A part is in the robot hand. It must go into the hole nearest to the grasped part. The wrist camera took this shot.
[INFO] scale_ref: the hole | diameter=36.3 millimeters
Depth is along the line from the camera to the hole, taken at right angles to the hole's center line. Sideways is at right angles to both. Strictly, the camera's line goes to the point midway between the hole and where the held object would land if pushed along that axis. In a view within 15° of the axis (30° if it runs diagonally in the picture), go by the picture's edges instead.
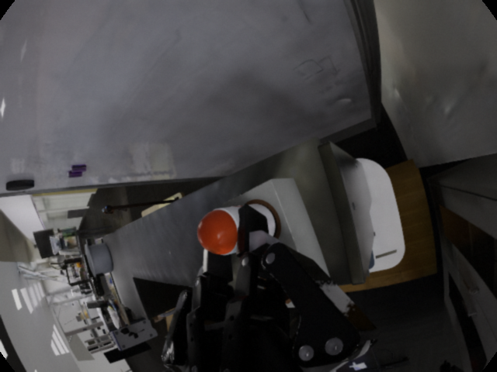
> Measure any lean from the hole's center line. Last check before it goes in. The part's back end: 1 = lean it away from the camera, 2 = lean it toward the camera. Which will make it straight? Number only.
1
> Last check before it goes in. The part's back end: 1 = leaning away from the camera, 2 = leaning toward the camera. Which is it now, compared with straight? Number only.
2
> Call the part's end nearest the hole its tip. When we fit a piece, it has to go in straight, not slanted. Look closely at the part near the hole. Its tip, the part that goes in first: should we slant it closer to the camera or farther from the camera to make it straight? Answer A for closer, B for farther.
A
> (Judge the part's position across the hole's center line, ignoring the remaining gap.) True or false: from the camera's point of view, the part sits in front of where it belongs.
True
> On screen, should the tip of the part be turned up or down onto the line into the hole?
up
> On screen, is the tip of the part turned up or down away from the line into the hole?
down
